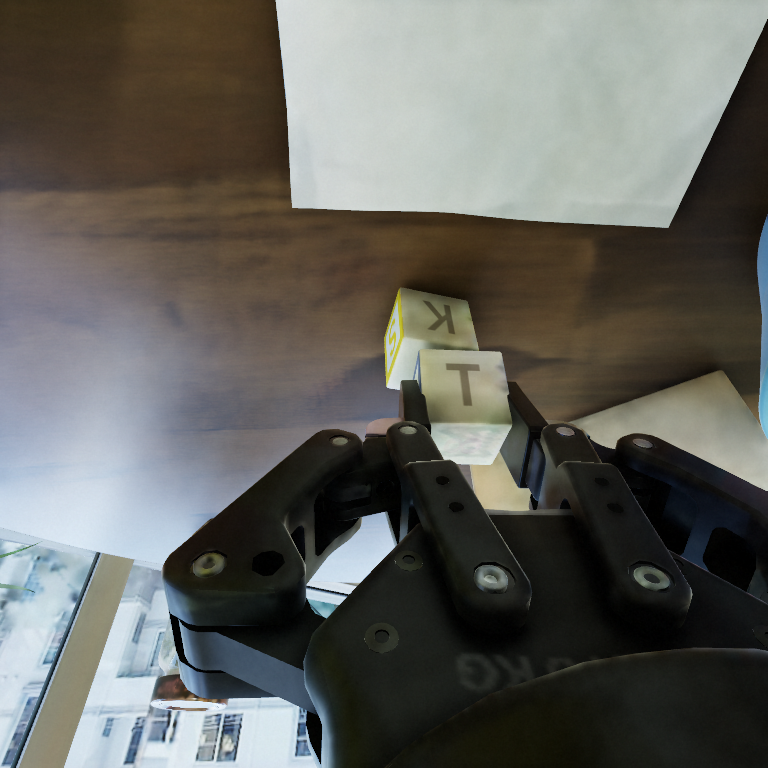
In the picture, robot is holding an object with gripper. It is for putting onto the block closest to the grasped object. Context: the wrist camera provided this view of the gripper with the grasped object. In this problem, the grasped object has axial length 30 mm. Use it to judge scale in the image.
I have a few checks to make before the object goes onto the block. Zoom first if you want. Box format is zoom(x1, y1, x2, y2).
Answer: zoom(340, 280, 570, 510)
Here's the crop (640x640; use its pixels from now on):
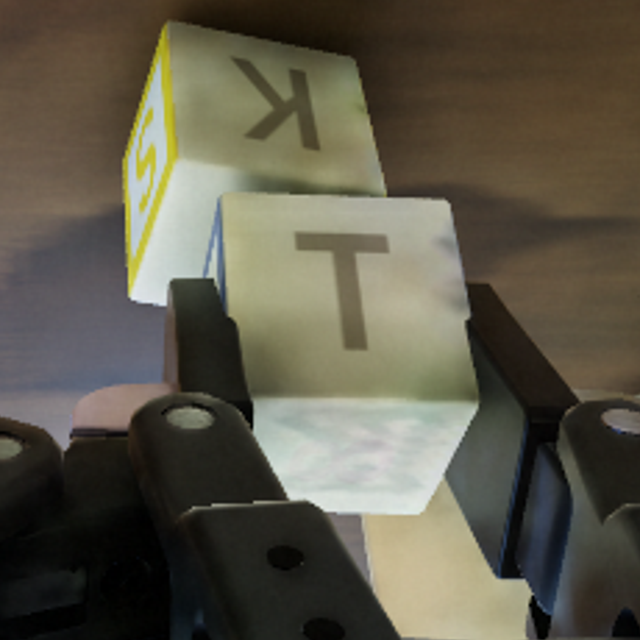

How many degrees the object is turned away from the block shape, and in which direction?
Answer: 9° counterclockwise

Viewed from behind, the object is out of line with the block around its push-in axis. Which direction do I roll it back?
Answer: Clockwise

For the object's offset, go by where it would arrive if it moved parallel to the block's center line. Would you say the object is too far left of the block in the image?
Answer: No

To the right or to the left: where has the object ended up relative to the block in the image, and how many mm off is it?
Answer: To the right, 7.9 mm

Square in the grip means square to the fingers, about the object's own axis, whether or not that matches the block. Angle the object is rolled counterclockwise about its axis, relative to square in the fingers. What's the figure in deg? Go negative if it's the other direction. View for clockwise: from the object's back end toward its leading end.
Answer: -1

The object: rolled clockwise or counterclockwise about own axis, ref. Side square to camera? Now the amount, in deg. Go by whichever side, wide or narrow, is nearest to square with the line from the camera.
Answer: 15° clockwise

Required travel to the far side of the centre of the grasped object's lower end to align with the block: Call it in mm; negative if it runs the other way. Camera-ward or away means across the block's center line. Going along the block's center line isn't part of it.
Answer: -1.6

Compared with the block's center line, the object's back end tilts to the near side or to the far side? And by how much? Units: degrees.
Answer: 6° to the far side

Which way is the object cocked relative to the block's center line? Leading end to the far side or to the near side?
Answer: Near side
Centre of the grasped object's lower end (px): [313, 262]
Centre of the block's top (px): [253, 251]
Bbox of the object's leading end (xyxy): [191, 186, 451, 327]
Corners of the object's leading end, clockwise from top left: [218, 186], [451, 196], [394, 327], [191, 320]
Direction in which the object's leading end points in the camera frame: [-0.01, -0.81, 0.58]
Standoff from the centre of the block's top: 1.8 mm
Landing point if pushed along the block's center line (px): [311, 252]
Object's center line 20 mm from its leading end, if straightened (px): [329, 378]
